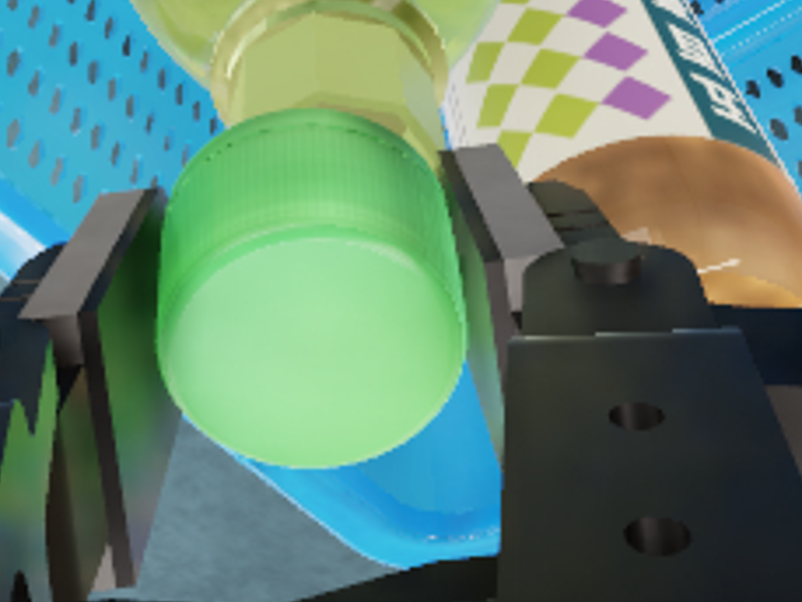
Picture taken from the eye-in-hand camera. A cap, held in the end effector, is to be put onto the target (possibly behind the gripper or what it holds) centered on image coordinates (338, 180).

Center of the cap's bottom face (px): [306, 230]
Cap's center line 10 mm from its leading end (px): [309, 293]
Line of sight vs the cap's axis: 37°
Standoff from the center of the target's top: 6.6 mm
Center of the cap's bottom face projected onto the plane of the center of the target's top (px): [304, 187]
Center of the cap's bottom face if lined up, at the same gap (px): [341, 223]
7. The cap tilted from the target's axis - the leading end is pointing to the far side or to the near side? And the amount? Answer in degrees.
8° to the far side
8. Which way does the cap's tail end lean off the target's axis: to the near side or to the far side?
Near side
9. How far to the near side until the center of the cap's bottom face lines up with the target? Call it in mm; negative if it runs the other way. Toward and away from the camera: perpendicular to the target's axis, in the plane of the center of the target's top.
0.7
